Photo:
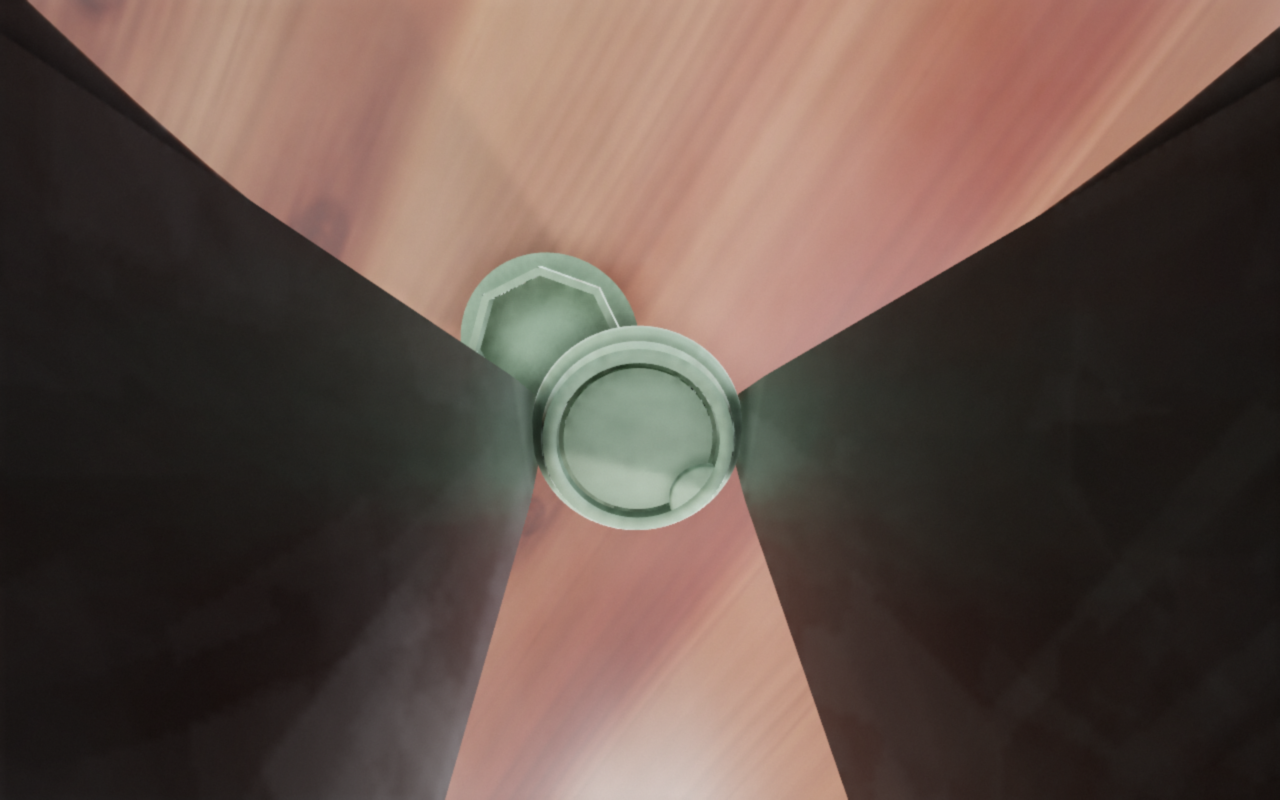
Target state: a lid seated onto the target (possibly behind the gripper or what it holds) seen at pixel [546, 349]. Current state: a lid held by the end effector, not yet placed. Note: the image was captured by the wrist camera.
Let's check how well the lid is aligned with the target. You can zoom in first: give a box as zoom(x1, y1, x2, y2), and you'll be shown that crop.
zoom(400, 170, 970, 740)
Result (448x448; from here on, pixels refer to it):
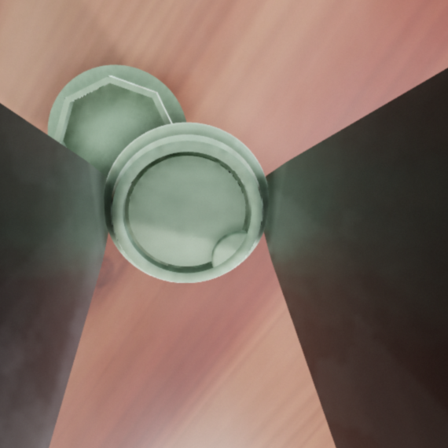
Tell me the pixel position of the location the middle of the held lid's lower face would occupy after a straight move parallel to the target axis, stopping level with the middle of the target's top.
[186, 185]
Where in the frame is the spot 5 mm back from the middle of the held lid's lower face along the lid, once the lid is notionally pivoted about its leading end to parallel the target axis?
[186, 212]
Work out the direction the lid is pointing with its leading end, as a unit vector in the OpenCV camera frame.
[-0.03, -0.26, 0.97]
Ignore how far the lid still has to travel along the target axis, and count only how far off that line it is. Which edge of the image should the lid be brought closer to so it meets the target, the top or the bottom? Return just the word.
top
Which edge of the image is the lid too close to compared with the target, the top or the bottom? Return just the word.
bottom
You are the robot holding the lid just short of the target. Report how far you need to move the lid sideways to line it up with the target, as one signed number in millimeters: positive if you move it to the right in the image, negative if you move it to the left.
-17.3 mm
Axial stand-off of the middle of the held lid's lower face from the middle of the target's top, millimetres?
Unclear from nearly end-on: about 10 to 21 mm. A look from the side would help.
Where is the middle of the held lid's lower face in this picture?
[186, 204]
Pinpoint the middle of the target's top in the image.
[115, 140]
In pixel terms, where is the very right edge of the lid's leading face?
[268, 203]
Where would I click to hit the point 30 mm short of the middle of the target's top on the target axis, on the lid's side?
[87, 173]
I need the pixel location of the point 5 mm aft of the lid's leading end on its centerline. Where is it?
[187, 211]
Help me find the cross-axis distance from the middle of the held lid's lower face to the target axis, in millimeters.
20.8 mm
